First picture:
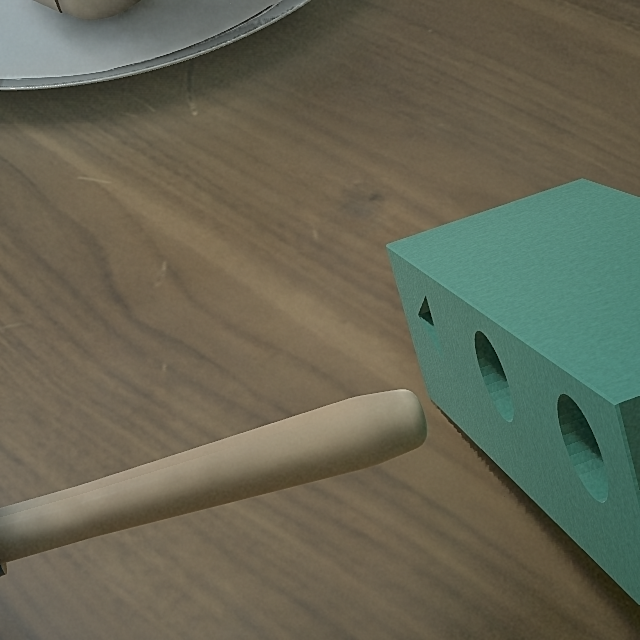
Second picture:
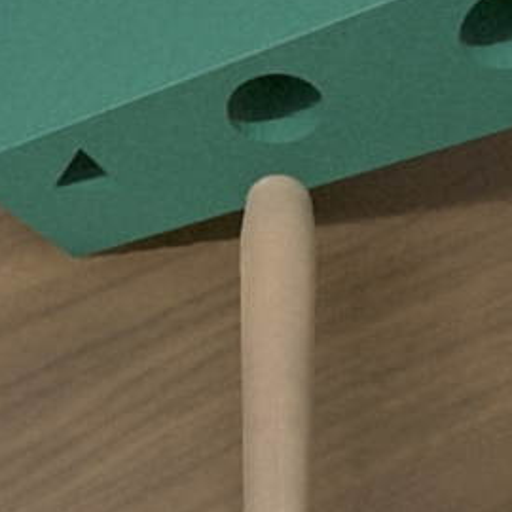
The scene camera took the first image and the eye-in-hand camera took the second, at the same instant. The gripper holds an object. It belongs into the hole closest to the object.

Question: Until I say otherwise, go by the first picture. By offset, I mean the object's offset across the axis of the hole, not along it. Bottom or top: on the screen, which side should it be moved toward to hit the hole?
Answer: top
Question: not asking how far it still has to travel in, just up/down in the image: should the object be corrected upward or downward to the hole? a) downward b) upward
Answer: b
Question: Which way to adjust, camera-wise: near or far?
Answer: Near.
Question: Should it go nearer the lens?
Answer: Yes
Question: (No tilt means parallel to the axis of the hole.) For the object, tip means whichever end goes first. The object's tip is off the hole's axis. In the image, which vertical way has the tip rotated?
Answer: Down
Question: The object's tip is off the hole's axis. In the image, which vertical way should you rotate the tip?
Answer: Up
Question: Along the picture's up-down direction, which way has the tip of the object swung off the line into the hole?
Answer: Downward
